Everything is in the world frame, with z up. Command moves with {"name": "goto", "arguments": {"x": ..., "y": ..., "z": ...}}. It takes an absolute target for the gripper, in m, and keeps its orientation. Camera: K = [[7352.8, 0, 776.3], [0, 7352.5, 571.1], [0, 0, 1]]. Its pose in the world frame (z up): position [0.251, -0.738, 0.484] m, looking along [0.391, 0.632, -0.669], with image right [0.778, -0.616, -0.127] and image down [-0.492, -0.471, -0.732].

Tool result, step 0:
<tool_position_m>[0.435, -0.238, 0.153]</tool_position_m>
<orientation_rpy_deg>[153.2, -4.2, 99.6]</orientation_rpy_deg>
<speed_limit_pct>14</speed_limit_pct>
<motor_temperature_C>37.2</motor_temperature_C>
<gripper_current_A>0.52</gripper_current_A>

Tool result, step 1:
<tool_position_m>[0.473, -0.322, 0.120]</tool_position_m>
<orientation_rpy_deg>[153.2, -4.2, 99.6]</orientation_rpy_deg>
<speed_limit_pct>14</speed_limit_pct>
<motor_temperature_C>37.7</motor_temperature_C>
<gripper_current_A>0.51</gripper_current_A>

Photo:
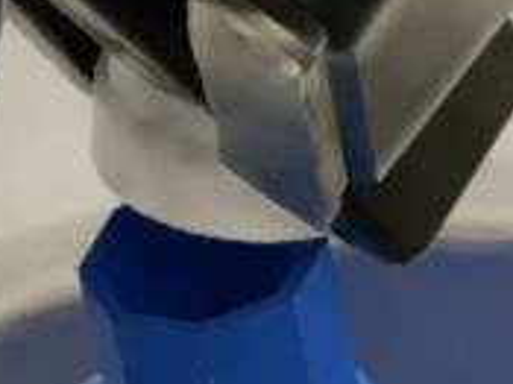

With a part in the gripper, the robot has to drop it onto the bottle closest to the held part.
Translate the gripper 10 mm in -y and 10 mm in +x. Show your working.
Now at [0.473, -0.322, 0.120]
Move by [0.010, -0.010, 0.000]
x: 0.473 + 0.010 = 0.483
y: -0.322 - 0.010 = -0.332
z: 0.120 + 0.000 = 0.120
So: {"name": "goto", "arguments": {"x": 0.483, "y": -0.332, "z": 0.120}}
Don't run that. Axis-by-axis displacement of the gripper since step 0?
[0.038, -0.084, -0.033]
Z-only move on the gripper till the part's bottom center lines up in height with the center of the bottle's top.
{"name": "goto", "arguments": {"x": 0.473, "y": -0.322, "z": 0.116}}
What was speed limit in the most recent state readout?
14%
